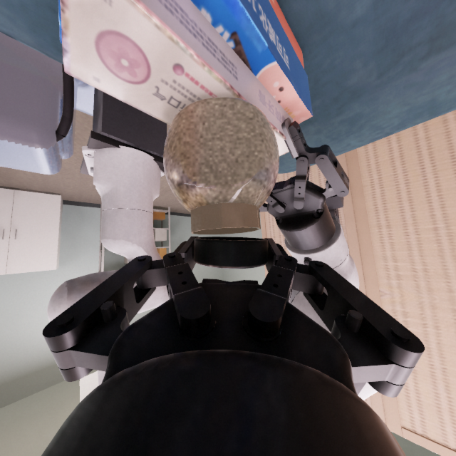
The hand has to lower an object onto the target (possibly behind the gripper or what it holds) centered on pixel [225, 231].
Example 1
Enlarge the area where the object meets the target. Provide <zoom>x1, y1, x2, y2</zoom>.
<zoom>180, 180, 310, 310</zoom>
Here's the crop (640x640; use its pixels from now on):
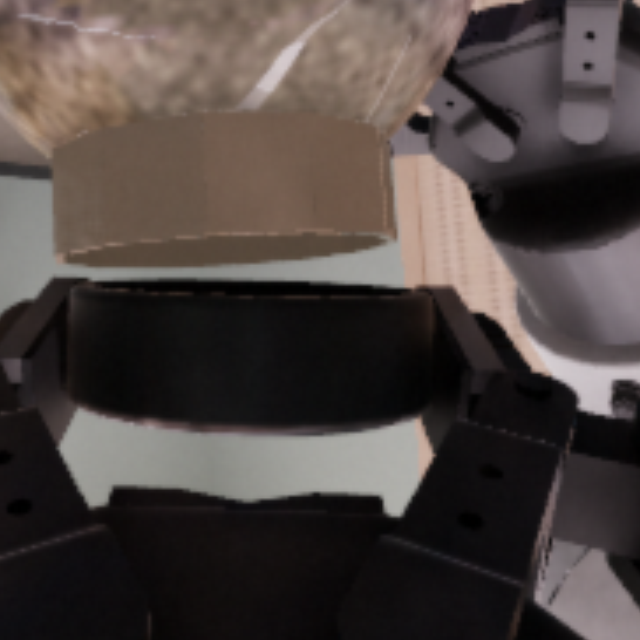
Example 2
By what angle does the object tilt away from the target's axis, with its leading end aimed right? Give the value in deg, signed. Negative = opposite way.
4
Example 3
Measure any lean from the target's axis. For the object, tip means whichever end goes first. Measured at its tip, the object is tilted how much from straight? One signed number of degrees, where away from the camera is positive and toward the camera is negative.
-6°
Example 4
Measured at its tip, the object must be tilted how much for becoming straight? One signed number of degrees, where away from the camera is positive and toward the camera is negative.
+6°
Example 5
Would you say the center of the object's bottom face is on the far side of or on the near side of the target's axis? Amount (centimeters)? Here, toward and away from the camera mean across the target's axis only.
Unclear from this view: probably between 0.70 cm to the near side and 2.00 cm to the far side. I'd look again from closer, or from another side.
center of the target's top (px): x=225, y=253
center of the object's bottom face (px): x=250, y=286
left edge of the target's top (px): x=55, y=263
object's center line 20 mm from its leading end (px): x=248, y=394
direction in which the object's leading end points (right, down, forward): [0.02, -1.00, 0.02]
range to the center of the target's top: 13.5 cm
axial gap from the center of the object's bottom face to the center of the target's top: 0.53 cm
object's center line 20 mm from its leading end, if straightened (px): x=257, y=396
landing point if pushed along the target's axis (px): x=249, y=257
